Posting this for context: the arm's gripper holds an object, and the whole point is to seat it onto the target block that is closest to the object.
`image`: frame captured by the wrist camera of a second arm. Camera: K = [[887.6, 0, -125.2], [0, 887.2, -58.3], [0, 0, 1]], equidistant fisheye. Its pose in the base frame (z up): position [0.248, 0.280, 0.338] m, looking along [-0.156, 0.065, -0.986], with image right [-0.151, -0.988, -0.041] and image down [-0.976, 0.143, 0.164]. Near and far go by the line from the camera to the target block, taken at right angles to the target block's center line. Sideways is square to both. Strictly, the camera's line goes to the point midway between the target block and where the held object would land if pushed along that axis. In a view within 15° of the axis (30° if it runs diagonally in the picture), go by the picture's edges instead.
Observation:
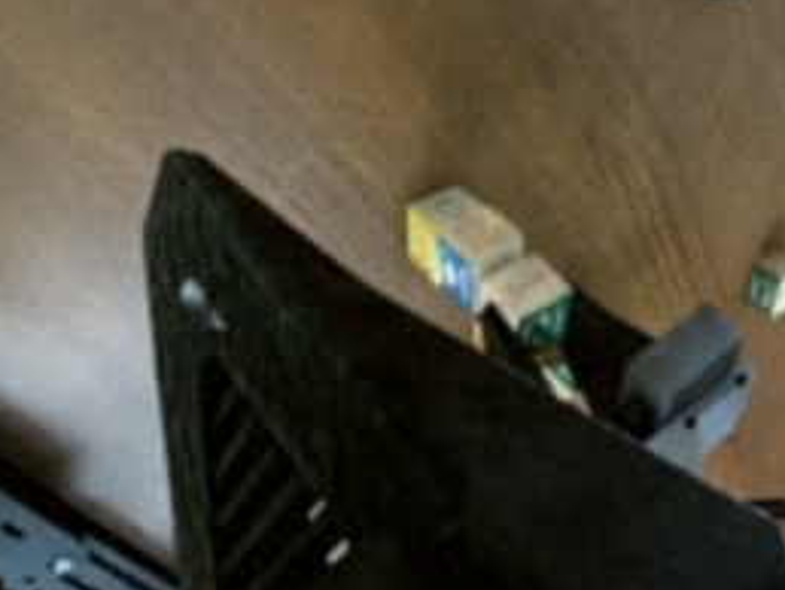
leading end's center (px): [505, 290]
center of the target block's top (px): [498, 275]
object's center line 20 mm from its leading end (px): [529, 317]
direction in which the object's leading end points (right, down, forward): [-0.01, -0.27, 0.96]
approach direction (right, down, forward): [0.04, -0.16, 0.99]
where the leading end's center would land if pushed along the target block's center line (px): [499, 285]

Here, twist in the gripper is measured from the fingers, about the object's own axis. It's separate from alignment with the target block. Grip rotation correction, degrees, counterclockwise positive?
+7°

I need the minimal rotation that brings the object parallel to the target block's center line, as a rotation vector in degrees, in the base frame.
[-2, 7, 0]

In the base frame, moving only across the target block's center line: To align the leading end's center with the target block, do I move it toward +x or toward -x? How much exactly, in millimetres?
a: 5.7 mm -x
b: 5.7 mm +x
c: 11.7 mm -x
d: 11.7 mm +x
b

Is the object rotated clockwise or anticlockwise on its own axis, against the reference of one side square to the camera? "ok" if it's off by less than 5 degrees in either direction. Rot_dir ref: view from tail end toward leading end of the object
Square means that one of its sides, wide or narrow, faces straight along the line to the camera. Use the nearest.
clockwise

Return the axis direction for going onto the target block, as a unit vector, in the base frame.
[0.00, 0.00, -1.00]

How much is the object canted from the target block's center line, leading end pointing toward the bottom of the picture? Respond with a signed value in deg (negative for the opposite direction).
-3

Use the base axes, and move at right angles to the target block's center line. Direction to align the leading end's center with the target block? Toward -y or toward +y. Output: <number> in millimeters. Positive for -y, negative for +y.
-1.4

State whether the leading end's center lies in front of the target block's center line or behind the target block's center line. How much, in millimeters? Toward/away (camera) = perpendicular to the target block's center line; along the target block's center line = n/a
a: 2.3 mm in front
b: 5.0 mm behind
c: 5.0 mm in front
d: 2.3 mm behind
b

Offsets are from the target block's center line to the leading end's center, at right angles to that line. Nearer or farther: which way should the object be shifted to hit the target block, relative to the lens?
Nearer
